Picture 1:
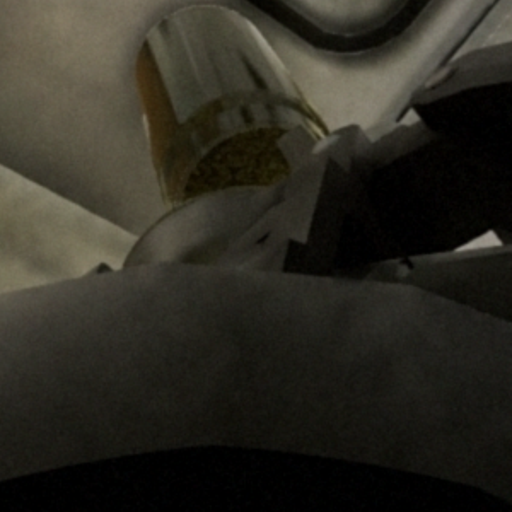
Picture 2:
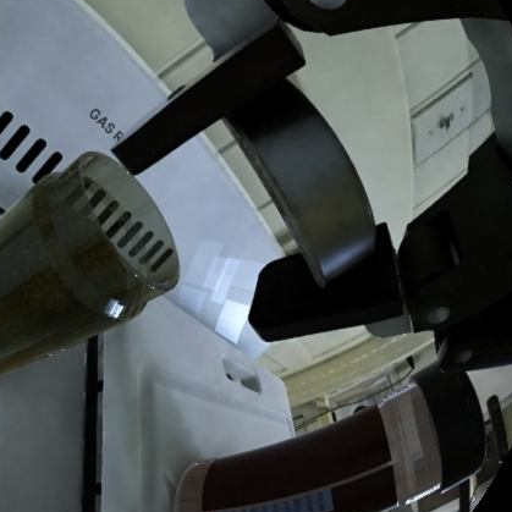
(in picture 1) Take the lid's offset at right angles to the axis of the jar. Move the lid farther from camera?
Yes
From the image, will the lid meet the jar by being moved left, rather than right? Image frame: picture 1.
No
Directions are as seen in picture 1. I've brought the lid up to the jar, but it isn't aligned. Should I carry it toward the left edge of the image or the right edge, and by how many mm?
The right edge, 11 mm
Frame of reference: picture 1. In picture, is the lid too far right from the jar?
No
